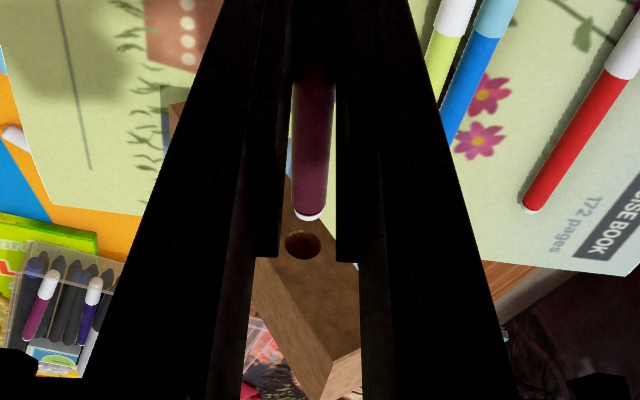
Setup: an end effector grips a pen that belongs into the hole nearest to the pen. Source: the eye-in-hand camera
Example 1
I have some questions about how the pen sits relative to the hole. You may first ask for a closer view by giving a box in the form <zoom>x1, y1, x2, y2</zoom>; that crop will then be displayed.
<zoom>220, 130, 430, 340</zoom>
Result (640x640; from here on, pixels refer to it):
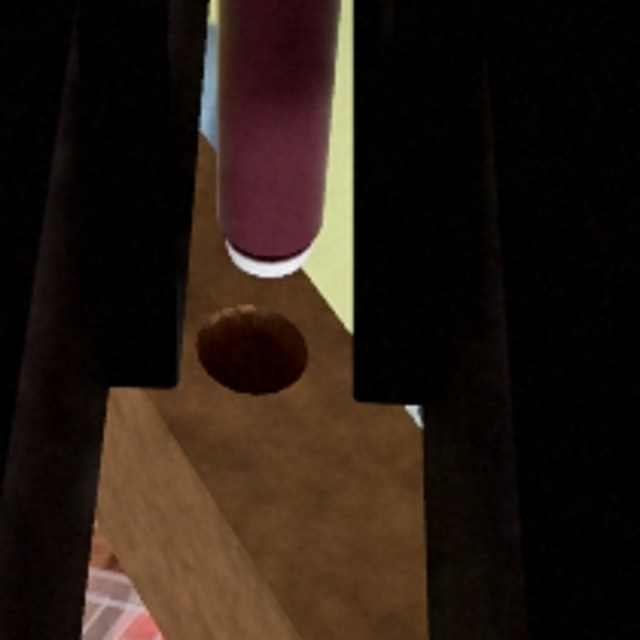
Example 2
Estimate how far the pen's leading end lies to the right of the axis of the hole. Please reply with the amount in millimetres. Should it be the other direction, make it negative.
-0.4
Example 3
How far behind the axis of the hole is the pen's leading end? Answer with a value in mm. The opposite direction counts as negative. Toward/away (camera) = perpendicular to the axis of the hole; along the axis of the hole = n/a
-0.2
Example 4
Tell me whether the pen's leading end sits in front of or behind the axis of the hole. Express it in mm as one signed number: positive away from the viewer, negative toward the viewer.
-0.2
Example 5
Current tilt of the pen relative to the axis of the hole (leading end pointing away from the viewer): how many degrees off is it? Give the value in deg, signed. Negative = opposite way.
+6
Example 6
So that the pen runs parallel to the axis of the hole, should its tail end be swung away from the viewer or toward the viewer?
Away
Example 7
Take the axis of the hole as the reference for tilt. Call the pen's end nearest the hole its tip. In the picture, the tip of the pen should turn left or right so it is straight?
left
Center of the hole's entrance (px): (252, 349)
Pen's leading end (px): (268, 254)
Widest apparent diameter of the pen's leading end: 84 px
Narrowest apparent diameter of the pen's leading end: 66 px
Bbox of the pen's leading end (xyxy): [226, 221, 310, 288]
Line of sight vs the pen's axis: 37°
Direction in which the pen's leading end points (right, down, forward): [-0.04, 0.63, 0.78]
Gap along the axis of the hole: 11.8 mm
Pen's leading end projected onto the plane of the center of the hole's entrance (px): (247, 350)
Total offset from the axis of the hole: 0.5 mm
